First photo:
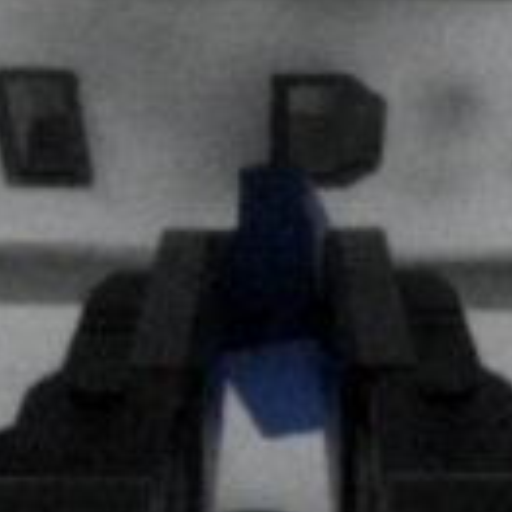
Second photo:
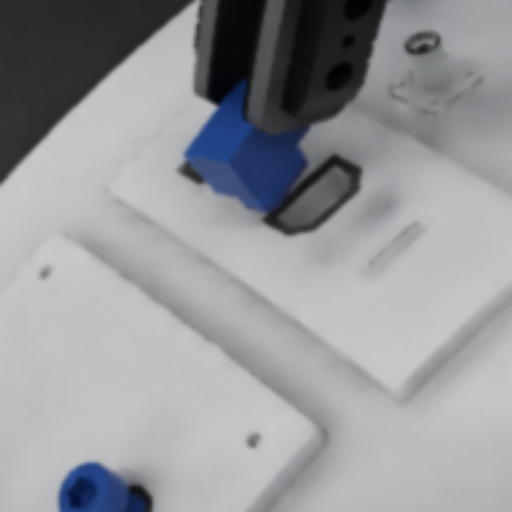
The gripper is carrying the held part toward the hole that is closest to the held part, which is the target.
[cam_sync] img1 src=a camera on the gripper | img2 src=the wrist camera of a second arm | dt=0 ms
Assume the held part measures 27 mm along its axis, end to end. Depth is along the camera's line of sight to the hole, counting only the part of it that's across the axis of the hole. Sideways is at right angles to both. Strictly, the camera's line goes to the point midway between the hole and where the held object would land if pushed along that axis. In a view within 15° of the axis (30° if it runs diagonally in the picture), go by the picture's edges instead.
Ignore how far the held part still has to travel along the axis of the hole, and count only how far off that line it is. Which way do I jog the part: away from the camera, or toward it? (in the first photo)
toward
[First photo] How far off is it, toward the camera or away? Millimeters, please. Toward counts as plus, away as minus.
-4 mm
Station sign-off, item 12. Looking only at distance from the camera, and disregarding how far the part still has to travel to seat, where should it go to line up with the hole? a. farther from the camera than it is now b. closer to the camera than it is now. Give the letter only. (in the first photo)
b
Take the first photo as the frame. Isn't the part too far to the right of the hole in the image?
No
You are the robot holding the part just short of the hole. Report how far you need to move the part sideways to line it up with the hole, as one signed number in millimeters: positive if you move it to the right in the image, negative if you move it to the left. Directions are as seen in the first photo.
+5 mm
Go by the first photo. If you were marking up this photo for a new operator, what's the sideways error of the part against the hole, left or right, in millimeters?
Left, 5 mm
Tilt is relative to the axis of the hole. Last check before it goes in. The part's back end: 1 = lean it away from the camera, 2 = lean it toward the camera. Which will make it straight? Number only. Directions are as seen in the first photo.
2
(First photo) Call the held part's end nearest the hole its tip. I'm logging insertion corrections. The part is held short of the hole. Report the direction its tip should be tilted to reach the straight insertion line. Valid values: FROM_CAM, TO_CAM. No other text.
FROM_CAM
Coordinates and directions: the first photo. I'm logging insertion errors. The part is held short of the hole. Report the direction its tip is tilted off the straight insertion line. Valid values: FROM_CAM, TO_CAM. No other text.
TO_CAM
